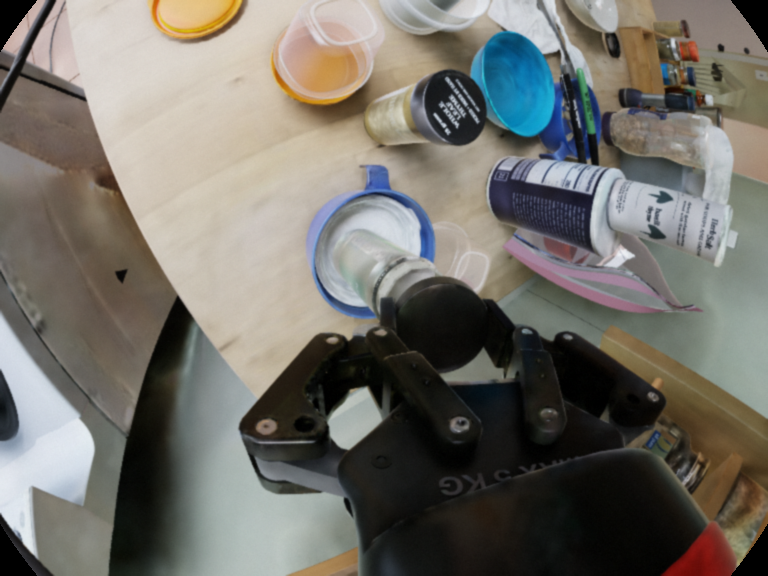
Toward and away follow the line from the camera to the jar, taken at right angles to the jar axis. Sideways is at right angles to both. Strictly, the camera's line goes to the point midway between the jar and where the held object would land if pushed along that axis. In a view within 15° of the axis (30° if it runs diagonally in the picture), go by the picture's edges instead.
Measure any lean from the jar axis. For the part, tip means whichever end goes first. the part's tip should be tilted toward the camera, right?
yes
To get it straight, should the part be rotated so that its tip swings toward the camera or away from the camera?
Toward the camera
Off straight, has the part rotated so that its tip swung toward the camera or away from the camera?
Away from the camera
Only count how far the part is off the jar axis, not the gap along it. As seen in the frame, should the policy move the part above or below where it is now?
Above
